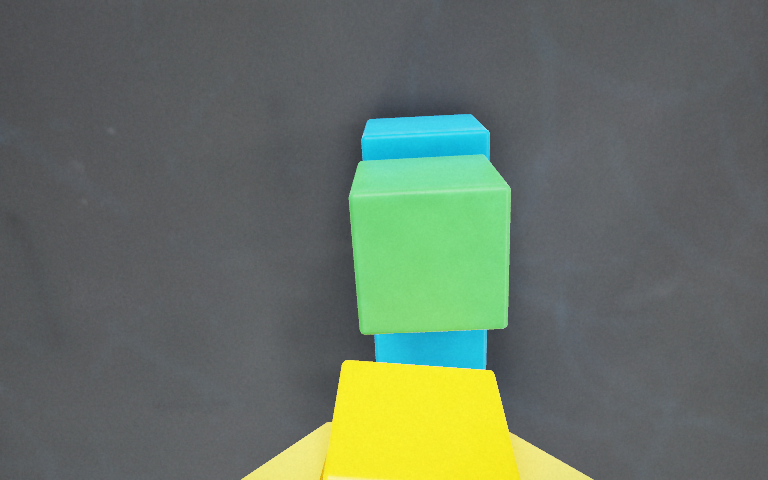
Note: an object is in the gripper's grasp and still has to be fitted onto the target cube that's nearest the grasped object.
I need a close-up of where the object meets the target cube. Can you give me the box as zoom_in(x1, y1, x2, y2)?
zoom_in(230, 150, 560, 480)
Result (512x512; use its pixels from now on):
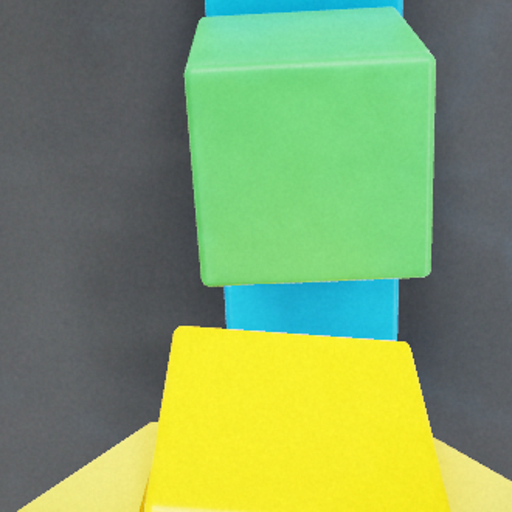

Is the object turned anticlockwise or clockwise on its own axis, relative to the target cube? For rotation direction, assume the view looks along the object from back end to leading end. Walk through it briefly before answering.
Across its leading end, its midline runs from (170, 413) to (394, 429)
Matched to the target cube, that would run from (171, 423) to (395, 420)
So it's rolled about 6° clockwise
Answer: clockwise

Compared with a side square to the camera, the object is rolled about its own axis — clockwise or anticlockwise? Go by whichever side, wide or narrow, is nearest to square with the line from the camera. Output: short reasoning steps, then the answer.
Across its leading end, its midline runs from (170, 413) to (394, 429)
Square to the camera, that would run from (171, 422) to (395, 420)
So it's rolled about 6° clockwise
Answer: clockwise

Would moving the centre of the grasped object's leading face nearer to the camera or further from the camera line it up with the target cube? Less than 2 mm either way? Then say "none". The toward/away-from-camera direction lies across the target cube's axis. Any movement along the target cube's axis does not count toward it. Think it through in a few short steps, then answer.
Leading end at (282, 421), target cube at (311, 293)
Gap along the axis ≈ 33.6 mm
Pushed straight on, it lands at (276, 292)
Its miss has a component of 4.5 px nearer to the camera
Scale that way ≈ 5.1 px/mm
Offset = 4.5 / 5.1 = 0.9 mm
Answer: none

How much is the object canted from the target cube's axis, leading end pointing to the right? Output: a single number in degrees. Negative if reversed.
1

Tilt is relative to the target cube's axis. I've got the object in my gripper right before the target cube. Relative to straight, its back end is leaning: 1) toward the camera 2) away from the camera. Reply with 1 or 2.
2

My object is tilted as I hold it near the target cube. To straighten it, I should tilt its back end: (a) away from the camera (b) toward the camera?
b

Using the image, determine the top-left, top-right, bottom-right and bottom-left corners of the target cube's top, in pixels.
(218, 216), (402, 210), (398, 365), (227, 370)

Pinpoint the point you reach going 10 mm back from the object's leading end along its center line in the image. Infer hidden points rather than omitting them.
(284, 479)

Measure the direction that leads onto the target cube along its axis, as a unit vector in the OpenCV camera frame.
[0.01, -0.35, 0.94]

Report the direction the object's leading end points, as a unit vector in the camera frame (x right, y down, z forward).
[0.03, -0.40, 0.92]

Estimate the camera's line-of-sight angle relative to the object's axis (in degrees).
42

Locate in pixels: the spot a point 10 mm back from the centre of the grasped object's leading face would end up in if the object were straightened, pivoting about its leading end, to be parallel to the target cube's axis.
(285, 475)
